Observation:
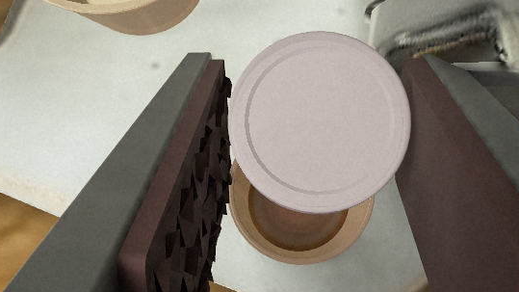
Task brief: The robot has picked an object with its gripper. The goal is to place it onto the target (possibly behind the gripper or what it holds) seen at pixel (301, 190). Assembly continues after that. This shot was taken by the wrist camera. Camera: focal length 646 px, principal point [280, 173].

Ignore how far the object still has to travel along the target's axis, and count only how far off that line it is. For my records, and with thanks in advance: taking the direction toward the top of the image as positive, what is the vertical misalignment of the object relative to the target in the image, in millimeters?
+8 mm
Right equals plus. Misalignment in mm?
2 mm
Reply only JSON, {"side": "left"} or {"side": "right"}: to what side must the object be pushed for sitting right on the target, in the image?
{"side": "left"}
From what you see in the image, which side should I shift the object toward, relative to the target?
The left
